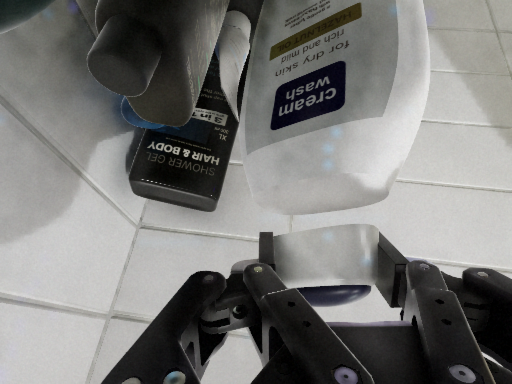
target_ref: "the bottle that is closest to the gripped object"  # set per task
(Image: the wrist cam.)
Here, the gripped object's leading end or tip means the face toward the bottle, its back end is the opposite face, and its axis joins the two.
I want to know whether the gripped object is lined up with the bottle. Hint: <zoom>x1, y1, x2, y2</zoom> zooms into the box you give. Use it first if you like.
<zoom>220, 90, 480, 350</zoom>
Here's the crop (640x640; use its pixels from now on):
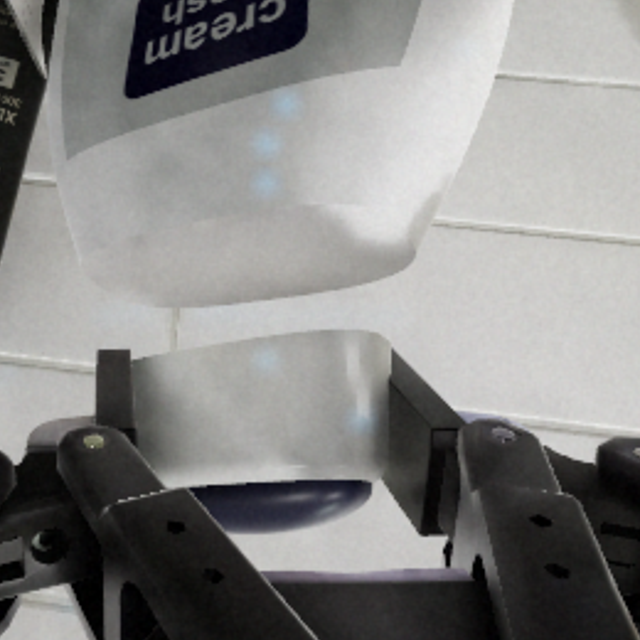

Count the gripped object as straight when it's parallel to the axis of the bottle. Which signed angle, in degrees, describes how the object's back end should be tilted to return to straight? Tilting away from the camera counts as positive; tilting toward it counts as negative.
-7°

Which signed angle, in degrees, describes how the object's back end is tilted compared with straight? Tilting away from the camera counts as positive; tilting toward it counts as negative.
+7°

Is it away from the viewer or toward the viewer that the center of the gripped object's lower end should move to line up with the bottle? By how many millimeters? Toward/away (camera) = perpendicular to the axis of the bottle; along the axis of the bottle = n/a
32 mm toward

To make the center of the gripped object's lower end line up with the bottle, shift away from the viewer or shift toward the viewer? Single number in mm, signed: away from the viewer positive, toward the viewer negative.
-32

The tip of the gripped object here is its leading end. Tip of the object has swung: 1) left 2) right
1

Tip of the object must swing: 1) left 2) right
2

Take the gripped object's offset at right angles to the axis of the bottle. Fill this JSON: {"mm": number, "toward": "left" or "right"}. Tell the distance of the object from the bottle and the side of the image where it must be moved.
{"mm": 2, "toward": "left"}

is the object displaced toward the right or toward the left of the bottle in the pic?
toward the right

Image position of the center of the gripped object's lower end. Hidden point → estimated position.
(242, 360)

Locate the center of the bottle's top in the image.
(235, 264)

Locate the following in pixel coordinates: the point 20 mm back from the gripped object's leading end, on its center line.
(251, 457)

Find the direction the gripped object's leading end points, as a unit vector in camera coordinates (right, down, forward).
[-0.01, -0.93, 0.37]

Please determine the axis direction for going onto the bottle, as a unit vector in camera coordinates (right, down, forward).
[0.14, -0.88, 0.45]

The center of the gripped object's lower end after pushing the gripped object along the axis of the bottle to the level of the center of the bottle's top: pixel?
(244, 330)

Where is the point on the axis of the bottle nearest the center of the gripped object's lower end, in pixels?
(233, 298)
